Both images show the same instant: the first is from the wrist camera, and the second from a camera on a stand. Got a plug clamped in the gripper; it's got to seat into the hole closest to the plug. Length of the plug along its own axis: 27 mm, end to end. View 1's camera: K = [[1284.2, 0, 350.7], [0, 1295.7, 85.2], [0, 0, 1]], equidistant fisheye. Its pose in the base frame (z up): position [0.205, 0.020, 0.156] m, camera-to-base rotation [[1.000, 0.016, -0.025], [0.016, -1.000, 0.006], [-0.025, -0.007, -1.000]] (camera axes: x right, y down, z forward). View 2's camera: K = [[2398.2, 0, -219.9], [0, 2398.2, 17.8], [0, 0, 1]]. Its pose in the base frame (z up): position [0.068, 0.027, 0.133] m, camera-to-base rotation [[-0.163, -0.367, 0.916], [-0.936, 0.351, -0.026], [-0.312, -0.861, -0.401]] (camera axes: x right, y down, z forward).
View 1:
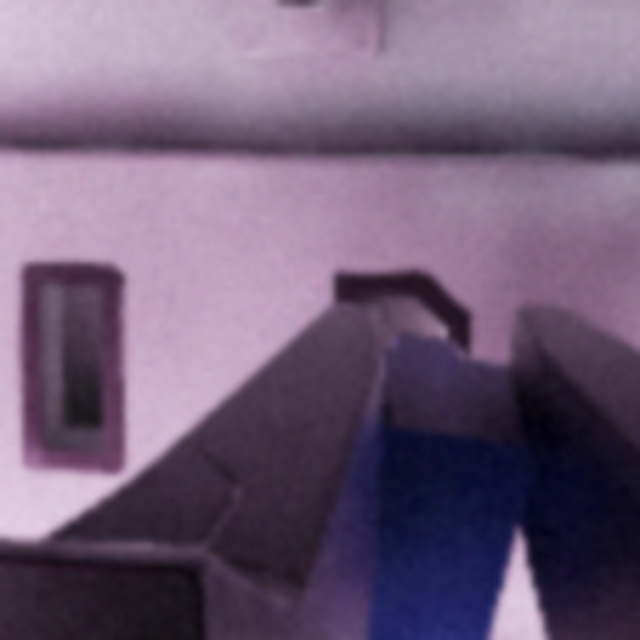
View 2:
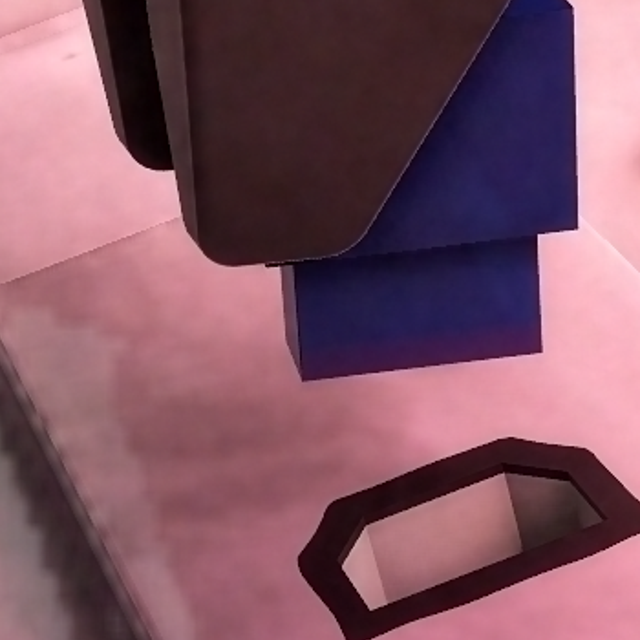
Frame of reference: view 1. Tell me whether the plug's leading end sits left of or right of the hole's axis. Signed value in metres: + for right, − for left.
0.0016
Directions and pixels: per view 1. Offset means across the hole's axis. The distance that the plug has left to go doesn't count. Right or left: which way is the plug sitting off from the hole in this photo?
right
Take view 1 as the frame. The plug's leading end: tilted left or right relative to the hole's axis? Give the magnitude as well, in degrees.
Left, 2°
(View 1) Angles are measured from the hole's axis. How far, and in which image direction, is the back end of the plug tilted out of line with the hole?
2° to the right
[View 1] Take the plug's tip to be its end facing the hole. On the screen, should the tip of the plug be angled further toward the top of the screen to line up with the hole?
No
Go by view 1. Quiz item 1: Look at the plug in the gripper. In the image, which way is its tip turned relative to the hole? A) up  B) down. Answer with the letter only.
A
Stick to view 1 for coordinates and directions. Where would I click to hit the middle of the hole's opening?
(400, 377)
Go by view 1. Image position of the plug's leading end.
(418, 413)
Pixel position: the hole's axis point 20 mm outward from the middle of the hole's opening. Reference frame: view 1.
(403, 422)
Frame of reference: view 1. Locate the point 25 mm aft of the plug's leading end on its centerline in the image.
(436, 541)
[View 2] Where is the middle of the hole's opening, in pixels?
(460, 526)
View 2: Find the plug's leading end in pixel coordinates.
(408, 340)
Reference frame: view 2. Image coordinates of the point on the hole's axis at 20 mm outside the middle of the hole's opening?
(403, 305)
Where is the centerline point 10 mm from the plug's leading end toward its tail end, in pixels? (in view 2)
(402, 215)
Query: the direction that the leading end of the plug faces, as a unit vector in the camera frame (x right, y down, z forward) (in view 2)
[0.14, 0.93, 0.35]
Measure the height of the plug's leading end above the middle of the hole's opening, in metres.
0.0160 m
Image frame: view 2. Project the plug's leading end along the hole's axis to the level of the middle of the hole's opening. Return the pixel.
(452, 513)
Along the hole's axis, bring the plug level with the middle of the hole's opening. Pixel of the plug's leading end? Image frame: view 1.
(414, 379)
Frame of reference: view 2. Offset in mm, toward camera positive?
-1.6 mm
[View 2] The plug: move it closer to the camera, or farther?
Closer
